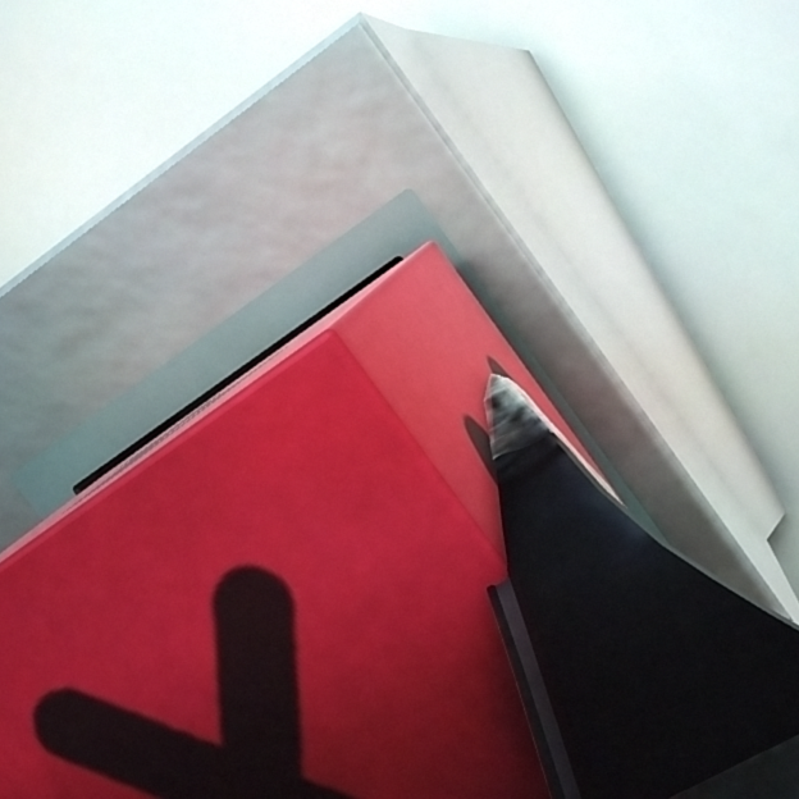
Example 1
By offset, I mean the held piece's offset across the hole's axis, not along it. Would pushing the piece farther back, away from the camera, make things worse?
No

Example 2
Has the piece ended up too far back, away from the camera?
No

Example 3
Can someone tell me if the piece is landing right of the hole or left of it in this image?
It's landing right of it.

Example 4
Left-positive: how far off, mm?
-3.4 mm

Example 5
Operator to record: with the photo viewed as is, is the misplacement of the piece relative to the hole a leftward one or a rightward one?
Rightward

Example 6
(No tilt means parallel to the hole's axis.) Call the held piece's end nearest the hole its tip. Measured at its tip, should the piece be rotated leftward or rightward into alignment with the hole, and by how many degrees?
Leftward, 3.3°

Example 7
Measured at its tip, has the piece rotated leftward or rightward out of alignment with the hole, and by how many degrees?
Rightward, 3.3°

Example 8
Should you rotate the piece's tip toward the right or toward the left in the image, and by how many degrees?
Toward the left, 3.3°
